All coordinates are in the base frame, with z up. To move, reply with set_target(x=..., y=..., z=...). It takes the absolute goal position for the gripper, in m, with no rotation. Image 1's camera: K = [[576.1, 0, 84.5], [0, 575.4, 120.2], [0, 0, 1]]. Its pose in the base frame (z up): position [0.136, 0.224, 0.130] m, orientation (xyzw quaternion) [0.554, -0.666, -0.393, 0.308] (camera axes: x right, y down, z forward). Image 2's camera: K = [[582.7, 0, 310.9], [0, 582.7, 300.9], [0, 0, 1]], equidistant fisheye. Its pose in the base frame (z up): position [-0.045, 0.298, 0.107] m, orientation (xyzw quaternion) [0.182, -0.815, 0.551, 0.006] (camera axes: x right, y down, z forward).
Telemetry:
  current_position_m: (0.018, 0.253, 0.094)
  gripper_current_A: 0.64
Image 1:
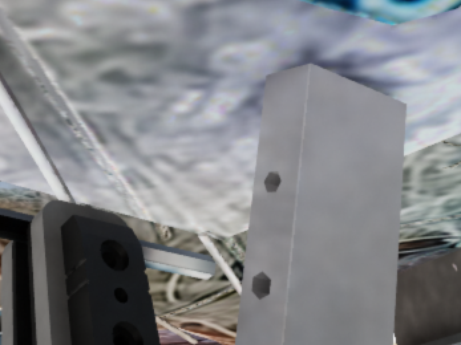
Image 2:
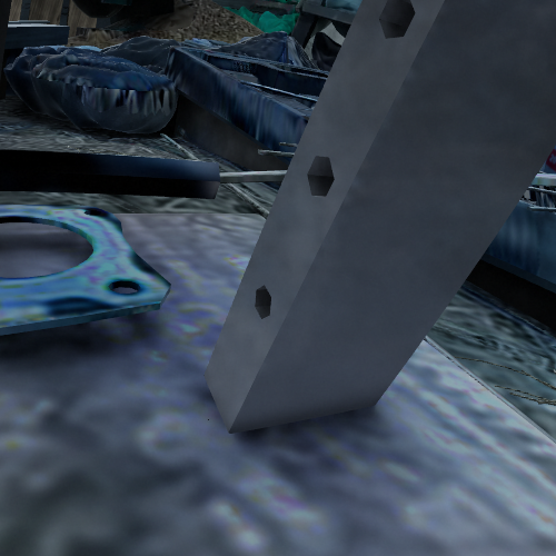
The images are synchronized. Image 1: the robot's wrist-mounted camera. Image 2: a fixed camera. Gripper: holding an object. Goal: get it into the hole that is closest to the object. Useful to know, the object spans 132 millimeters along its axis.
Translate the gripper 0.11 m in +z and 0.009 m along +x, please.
set_target(x=0.027, y=0.253, z=0.204)
